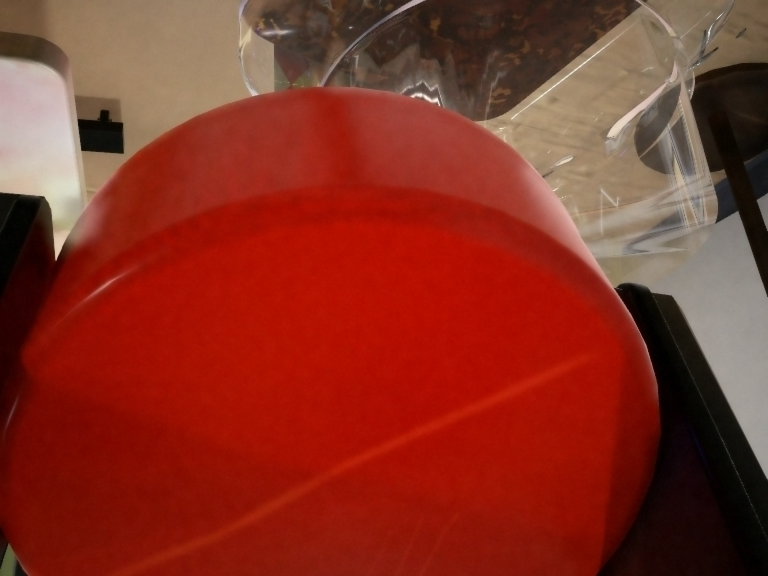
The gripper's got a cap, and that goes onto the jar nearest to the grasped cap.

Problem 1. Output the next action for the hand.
Tilt the cap's tail end 6° to the left and 33° further from the camera, pivoting on its leading end. Shift the cap 22.5 mm to the right and 14.5 mm further from the camera. Then guide it straight on.
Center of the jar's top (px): (514,257)
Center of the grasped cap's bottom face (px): (329,347)
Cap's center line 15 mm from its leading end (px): (339,444)
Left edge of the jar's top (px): (320,278)
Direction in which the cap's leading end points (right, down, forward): [-0.12, -0.52, 0.84]
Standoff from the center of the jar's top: 15.3 mm
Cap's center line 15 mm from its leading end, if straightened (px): (336,490)
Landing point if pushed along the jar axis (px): (322,222)
